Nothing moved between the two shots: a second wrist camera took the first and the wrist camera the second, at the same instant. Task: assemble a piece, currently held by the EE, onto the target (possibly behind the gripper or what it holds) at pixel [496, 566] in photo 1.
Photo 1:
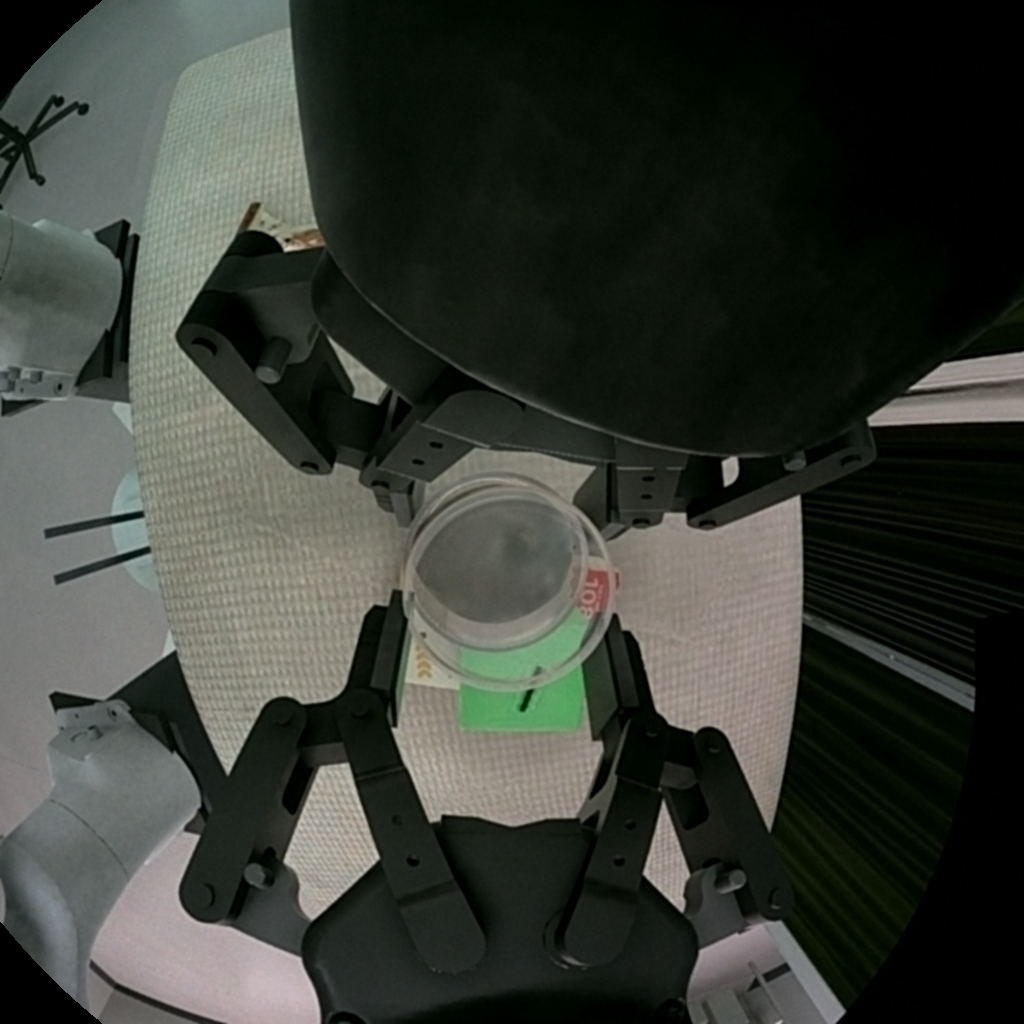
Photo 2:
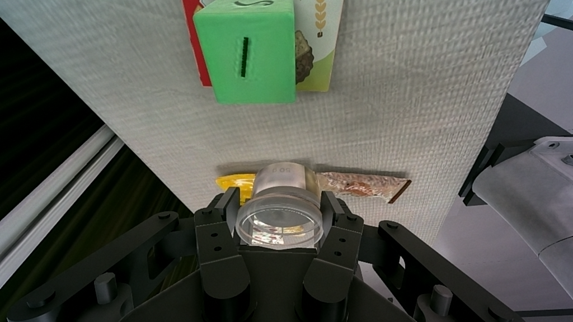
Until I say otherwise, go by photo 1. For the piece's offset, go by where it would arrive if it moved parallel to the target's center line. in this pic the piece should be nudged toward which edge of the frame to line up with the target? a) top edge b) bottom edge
a

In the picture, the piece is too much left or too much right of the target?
Too much right

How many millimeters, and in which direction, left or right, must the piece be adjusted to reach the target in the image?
3 mm, left

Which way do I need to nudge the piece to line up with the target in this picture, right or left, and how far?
Left, 3 mm

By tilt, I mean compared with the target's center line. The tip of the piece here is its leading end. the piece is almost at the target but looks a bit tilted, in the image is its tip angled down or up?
its tip is angled up.

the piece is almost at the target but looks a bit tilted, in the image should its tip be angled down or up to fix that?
its tip should be angled down.
